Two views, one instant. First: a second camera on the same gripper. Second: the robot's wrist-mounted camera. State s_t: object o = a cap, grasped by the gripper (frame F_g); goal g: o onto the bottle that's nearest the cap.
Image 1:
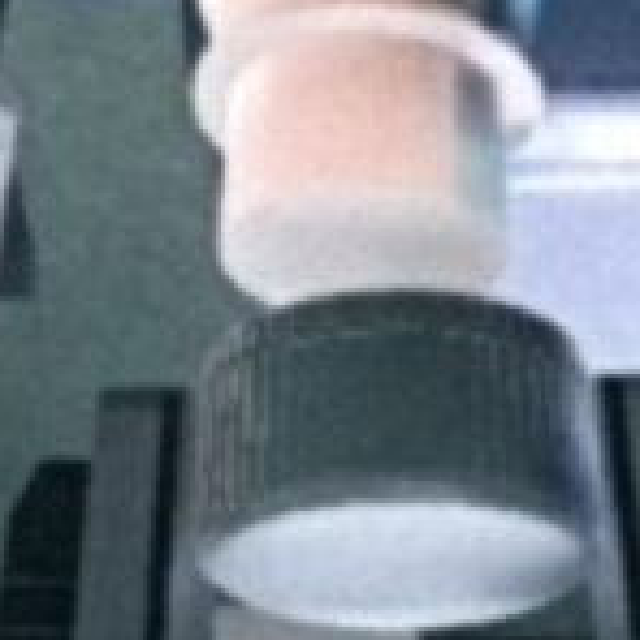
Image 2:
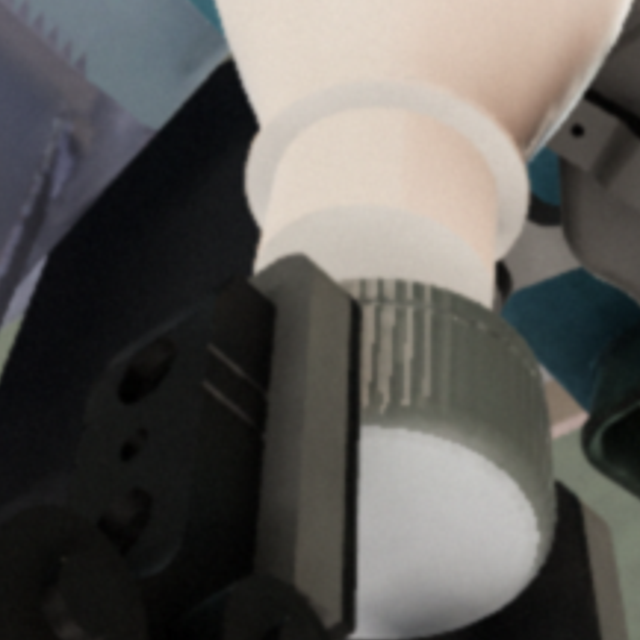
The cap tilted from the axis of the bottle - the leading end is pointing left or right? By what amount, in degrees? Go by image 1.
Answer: 1° left
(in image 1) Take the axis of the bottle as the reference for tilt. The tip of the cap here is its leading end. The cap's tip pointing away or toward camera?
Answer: away
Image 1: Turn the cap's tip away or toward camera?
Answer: toward
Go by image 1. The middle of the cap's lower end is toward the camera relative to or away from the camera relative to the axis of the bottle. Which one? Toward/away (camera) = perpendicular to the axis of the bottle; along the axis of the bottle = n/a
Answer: toward
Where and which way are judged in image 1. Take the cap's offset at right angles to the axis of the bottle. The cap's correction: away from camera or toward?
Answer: Away from the camera.
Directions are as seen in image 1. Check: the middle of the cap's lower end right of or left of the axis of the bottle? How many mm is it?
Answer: 2.8 mm right
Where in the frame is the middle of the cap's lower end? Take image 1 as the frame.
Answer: [396, 379]
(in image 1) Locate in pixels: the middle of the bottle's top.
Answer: [364, 260]
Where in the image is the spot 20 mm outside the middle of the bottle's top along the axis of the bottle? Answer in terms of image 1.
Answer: [361, 476]
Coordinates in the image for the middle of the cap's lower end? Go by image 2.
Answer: [382, 394]
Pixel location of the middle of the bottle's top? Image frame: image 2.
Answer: [372, 294]
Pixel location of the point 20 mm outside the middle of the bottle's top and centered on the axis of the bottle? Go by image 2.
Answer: [349, 448]
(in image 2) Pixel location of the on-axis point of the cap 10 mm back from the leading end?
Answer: [376, 475]
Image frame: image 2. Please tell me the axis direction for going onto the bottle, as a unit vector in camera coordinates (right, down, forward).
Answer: [0.06, -0.56, 0.83]
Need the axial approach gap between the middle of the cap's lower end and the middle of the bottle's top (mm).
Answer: 11.6
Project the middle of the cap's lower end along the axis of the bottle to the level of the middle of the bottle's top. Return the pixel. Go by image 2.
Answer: [393, 308]
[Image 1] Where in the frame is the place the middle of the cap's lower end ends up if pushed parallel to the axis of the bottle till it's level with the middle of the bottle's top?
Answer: [396, 257]
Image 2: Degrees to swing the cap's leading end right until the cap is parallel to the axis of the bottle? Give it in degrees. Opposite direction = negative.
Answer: +3
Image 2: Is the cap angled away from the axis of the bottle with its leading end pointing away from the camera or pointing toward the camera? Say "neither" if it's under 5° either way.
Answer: neither
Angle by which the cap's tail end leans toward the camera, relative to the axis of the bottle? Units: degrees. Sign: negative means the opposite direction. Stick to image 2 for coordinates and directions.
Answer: +1
